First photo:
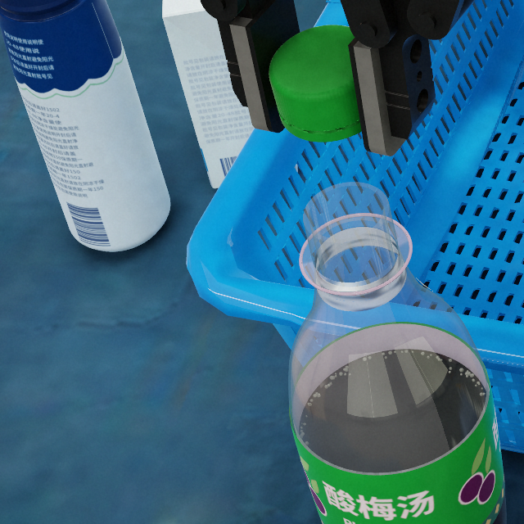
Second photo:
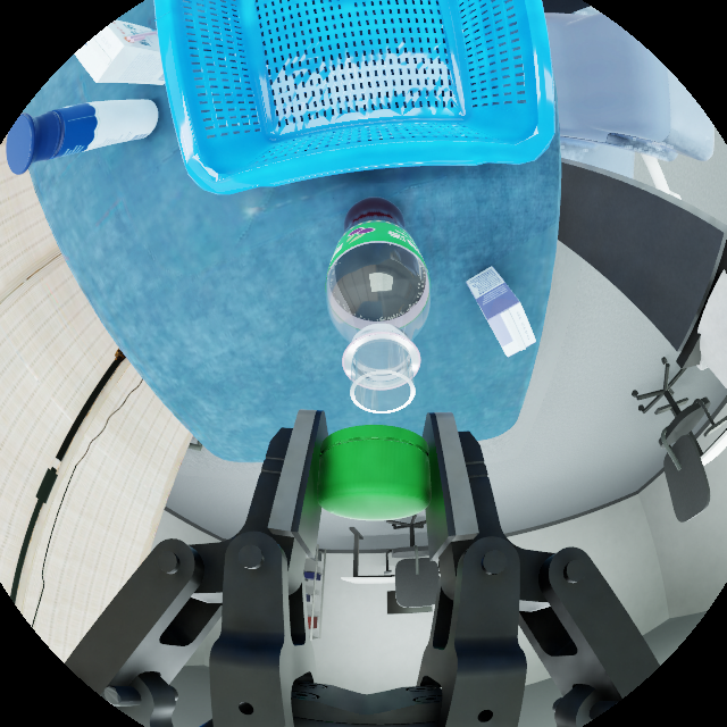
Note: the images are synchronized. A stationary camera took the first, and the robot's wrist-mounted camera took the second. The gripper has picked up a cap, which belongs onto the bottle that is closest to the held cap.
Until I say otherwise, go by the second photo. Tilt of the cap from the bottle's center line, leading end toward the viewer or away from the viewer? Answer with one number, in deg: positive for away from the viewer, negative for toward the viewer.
-3
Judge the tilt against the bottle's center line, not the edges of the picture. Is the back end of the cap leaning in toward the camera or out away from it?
away
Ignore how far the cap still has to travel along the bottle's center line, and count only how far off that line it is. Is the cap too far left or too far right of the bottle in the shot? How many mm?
Left, 3 mm
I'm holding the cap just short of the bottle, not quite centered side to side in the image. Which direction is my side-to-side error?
Leftward.
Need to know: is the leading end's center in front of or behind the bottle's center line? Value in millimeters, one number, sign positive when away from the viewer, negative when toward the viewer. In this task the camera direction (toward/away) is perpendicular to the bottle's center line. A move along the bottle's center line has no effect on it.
-10
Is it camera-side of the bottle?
Yes.
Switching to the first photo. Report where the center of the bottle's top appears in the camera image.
[345, 212]
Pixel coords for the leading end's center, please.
[333, 103]
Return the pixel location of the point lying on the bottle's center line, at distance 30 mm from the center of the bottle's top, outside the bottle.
[327, 133]
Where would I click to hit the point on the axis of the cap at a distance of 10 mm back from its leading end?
[326, 77]
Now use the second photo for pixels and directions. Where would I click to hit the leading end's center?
[374, 452]
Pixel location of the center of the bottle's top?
[382, 393]
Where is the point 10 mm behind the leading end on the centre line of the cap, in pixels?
[374, 484]
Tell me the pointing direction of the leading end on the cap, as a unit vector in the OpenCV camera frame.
[0.03, -0.72, 0.69]
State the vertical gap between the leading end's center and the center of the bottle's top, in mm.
31 mm
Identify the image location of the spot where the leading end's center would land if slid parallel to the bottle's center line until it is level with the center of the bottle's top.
[373, 374]
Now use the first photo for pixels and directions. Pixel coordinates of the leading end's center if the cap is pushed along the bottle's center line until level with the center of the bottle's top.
[352, 185]
